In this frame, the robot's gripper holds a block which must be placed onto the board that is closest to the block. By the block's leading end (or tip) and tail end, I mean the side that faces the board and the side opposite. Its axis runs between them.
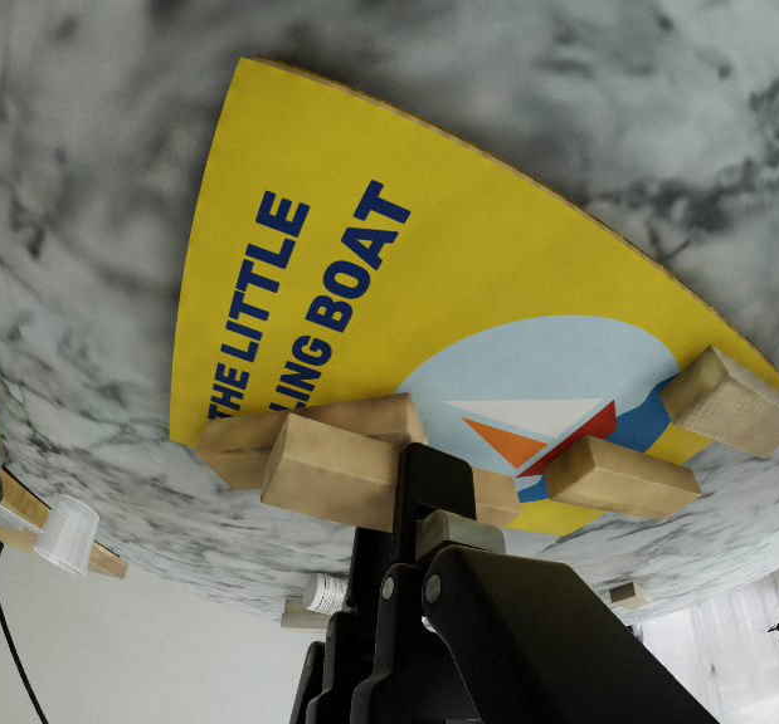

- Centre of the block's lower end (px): (394, 472)
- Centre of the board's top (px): (473, 432)
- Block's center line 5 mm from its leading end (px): (395, 485)
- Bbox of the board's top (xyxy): [169, 146, 730, 535]
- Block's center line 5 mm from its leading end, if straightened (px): (394, 486)
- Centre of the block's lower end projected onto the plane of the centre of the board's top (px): (397, 432)
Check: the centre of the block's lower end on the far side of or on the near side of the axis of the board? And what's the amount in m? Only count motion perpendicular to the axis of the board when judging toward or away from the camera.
Near side, 0.001 m
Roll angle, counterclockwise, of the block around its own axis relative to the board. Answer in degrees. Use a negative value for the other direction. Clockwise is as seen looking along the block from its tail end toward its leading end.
-3.2
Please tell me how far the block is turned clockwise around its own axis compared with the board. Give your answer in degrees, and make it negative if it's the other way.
3.2
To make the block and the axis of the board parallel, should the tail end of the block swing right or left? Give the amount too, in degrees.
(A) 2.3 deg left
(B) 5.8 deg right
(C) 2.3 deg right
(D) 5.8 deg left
D
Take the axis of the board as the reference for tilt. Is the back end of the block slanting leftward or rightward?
It slants rightward.
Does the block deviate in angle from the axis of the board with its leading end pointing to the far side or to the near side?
Far side
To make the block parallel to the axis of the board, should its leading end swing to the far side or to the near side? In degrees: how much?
Near side, 4.1 deg
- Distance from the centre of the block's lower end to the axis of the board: 0.025 m
